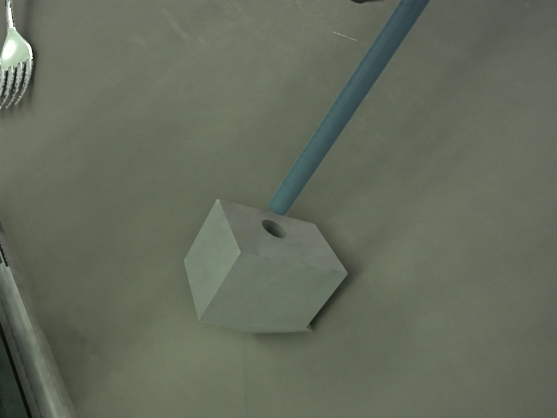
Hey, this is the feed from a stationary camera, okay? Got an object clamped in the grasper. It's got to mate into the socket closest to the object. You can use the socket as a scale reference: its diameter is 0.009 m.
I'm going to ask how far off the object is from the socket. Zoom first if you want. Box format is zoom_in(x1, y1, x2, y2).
zoom_in(210, 100, 370, 260)
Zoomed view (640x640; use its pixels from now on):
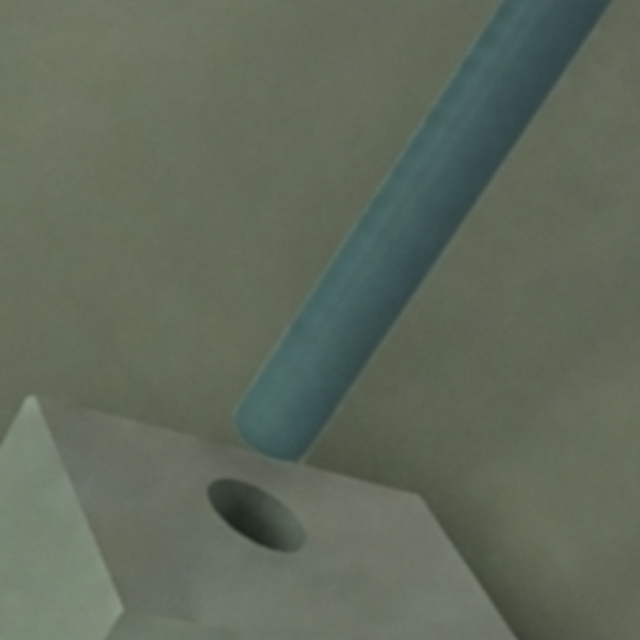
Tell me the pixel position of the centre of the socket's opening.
(257, 514)
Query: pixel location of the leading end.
(263, 443)
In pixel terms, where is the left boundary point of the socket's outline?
(209, 484)
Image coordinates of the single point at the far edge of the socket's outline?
(269, 494)
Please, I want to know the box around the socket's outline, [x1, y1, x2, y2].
[207, 478, 306, 552]
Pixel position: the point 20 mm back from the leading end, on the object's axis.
(405, 229)
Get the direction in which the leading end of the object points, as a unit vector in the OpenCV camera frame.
[-0.52, 0.78, 0.34]
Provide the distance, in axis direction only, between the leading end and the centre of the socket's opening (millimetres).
6.1 mm
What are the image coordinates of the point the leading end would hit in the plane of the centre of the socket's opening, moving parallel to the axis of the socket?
(225, 503)
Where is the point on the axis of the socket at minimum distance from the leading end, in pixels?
(294, 455)
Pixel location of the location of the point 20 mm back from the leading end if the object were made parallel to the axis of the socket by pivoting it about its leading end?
(397, 228)
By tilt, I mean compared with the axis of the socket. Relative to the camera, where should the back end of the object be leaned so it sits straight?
Toward the camera
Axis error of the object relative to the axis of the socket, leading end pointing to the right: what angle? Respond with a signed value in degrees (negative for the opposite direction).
-1
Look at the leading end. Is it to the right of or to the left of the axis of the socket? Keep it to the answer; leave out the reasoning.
Left
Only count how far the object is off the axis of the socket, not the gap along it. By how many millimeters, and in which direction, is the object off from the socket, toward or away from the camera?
1.3 mm toward the camera
